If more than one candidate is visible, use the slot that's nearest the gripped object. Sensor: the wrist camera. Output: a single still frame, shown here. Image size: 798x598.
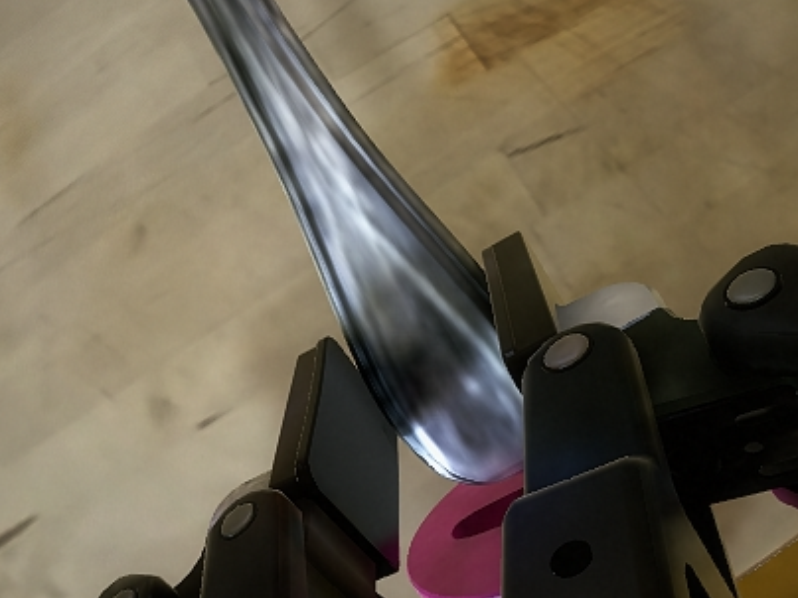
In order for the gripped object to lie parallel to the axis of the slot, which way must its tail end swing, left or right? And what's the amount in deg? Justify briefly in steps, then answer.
Leading end at (517, 473)
50 mm back along its center line: (361, 220)
If it were straight, that would be at (366, 217)
The difference has a component of 5.9 px left
At about 6.37 px/mm, that's 5.9 / 6.37 = 0.9 mm
Its tail end leans asin(0.9 / 50) = 1° that way, so its leading end points right
Final answer: 1° right
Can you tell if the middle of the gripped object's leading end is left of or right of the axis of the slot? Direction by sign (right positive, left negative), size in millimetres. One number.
0.6
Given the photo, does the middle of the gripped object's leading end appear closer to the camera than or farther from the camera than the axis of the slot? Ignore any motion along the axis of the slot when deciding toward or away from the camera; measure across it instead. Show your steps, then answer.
Leading end at (517, 473), slot at (529, 498)
Gap along the axis ≈ 8.2 mm
Pushed straight in, it lands at (539, 510)
Its miss has a component of 15.2 px closer to the camera
Scale that way ≈ 2.51 px/mm
Offset = 15.2 / 2.51 = 6.1 mm
Final answer: Closer
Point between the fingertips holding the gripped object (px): (437, 340)
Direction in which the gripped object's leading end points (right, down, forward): [0.50, 0.85, 0.15]
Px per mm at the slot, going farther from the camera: 2.4
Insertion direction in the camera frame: [0.49, 0.86, 0.15]
